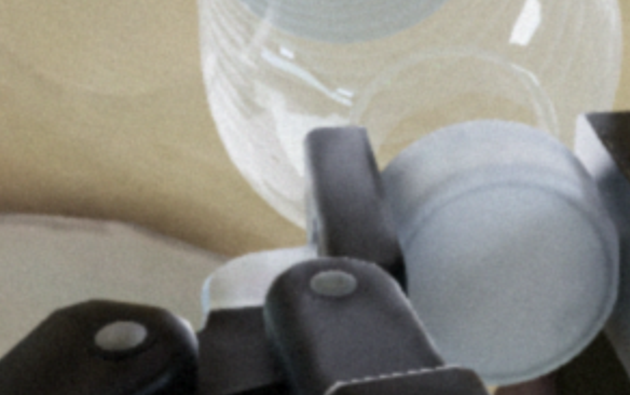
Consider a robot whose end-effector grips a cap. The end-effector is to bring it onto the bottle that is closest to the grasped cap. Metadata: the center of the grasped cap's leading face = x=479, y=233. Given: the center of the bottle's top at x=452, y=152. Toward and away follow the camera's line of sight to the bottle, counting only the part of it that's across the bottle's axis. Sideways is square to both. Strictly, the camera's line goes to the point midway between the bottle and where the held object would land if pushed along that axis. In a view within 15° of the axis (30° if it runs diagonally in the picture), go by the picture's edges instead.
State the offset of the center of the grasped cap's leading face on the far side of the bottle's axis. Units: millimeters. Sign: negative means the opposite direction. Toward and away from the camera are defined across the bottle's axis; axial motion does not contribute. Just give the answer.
2

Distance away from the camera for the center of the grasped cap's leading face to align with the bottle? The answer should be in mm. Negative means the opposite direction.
-2

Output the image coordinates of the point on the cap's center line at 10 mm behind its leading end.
x=497, y=274

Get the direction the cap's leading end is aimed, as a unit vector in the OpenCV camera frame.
[-0.10, -0.37, 0.92]

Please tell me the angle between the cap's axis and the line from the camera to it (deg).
29°

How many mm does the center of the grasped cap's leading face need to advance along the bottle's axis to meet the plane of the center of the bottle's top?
18 mm

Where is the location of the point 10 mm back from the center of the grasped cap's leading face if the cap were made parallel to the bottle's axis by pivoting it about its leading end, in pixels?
x=497, y=275

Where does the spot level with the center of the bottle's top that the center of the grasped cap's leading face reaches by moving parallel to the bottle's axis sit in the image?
x=453, y=169

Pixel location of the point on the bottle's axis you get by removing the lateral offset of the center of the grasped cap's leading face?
x=479, y=215

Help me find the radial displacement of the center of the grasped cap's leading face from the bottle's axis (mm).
2 mm
